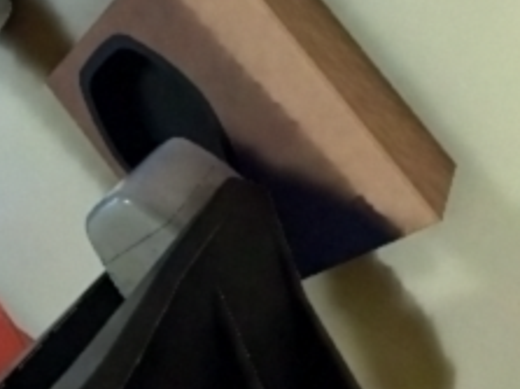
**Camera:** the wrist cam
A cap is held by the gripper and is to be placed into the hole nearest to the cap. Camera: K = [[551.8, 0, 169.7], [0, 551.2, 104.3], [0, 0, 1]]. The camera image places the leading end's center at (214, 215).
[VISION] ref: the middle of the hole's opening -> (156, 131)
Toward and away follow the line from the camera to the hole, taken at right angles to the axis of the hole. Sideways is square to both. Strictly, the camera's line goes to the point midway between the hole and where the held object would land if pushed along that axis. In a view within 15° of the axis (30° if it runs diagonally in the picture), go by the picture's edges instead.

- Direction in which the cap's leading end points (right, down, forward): [0.46, -0.39, 0.79]
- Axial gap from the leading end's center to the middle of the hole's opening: 11.7 mm
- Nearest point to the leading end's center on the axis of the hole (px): (133, 147)
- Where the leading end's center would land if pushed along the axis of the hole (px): (233, 194)
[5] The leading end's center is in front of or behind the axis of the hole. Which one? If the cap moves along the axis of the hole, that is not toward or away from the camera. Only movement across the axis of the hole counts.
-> In front
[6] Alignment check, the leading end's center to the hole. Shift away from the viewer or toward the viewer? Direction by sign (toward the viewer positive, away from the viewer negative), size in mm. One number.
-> -5.9
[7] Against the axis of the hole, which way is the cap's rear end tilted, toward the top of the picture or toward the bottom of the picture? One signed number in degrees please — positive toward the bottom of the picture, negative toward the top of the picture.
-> 4
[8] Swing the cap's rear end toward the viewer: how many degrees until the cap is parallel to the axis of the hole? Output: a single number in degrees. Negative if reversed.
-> -1
